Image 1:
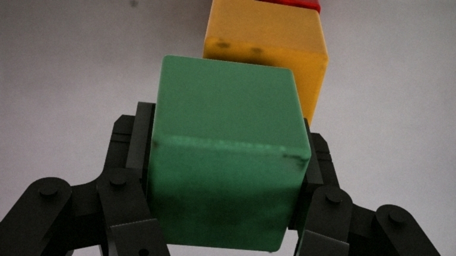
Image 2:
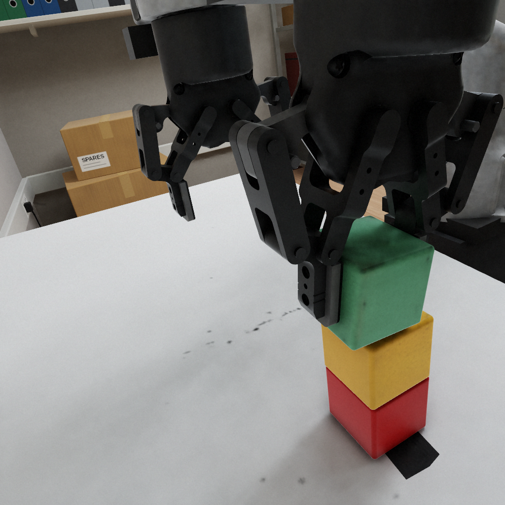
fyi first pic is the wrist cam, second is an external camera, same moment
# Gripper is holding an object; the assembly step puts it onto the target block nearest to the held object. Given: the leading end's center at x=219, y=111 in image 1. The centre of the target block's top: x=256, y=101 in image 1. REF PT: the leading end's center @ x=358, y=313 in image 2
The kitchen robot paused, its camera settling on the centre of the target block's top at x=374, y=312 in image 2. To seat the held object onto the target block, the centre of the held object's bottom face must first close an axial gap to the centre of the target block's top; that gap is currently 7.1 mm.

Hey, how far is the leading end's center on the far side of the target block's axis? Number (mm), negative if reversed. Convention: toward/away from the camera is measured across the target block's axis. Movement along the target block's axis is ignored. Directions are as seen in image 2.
-11.1
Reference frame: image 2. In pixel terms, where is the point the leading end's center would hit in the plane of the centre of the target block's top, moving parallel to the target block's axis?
x=358, y=323
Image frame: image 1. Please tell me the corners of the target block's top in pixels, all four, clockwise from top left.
x=205, y=39, x=329, y=58, x=301, y=156, x=192, y=140
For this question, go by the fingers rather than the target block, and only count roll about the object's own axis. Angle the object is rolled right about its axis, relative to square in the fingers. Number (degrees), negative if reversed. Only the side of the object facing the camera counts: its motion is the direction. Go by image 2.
-0.6
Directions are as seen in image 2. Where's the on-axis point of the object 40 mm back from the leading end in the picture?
x=365, y=251
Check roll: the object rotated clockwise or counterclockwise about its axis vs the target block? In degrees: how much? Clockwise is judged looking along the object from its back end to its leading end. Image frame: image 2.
clockwise, 0.6 degrees
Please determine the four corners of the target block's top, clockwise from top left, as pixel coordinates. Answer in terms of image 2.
x=318, y=308, x=376, y=281, x=435, y=316, x=371, y=350
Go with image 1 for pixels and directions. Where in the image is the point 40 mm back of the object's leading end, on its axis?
x=221, y=185
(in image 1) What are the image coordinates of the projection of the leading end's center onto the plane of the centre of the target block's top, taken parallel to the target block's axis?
x=220, y=102
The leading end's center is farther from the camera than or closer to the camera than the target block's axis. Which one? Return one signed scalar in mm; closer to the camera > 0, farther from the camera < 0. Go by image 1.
-1.2
